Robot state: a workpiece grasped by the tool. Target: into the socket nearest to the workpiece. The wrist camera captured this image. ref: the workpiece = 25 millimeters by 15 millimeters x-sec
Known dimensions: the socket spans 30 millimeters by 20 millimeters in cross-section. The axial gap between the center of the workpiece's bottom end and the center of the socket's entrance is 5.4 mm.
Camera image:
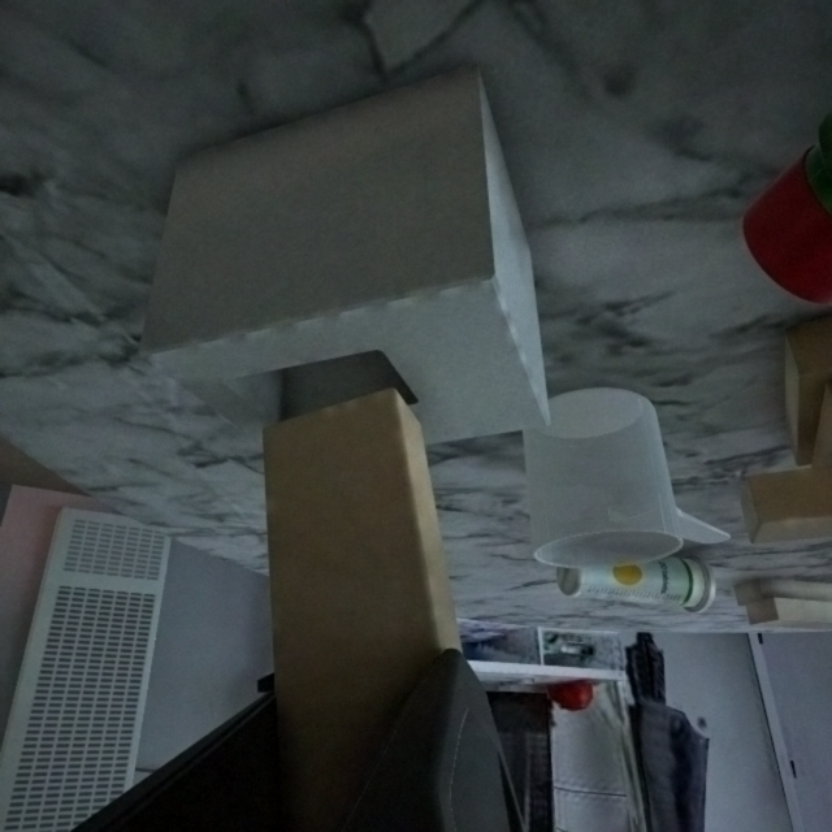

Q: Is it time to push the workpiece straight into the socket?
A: No. Tilt the workpiece's tail end 8° left and 4° farther from the camera, pivoting on its leading end. Shift the workpiece 3.7 mm left. Then push it straight in.
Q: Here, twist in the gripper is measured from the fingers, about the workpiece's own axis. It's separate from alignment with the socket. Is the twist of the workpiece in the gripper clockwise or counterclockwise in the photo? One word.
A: clockwise
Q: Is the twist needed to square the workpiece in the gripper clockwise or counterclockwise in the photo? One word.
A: counterclockwise
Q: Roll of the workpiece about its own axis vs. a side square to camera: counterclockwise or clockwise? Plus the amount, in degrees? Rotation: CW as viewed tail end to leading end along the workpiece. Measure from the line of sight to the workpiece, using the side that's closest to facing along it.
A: 20° counterclockwise
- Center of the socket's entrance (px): (324, 392)
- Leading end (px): (343, 424)
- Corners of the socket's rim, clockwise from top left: (220, 380), (380, 348), (420, 402), (278, 427)
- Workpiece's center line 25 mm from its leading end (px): (359, 558)
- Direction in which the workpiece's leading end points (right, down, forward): [-0.16, -0.86, 0.49]
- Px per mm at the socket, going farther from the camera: 2.6
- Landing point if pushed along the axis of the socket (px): (344, 397)
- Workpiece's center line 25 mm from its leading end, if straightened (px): (337, 562)
